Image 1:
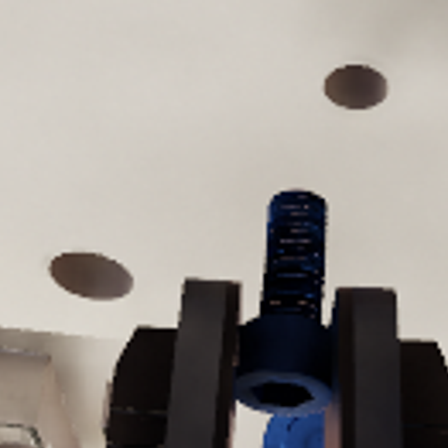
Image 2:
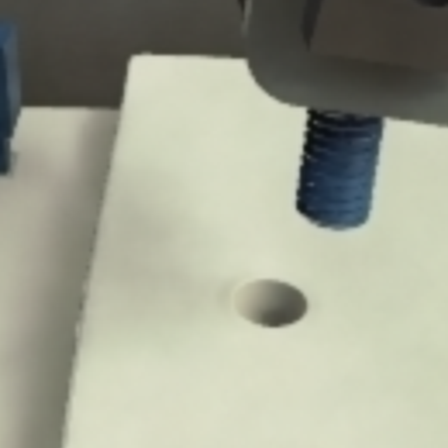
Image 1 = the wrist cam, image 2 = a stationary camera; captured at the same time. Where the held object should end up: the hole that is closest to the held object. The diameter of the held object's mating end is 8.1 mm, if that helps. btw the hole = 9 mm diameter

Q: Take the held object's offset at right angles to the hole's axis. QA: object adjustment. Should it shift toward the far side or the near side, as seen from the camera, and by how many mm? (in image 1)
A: Near side, 4.2 mm
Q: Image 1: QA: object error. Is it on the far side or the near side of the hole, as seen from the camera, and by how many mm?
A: Far side, 4.2 mm
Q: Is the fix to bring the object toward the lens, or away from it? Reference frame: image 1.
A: Toward the lens, 4.2 mm.
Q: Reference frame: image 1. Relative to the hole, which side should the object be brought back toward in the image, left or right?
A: Right
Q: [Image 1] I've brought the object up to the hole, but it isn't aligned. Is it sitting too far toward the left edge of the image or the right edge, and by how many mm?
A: The left edge, 6.6 mm
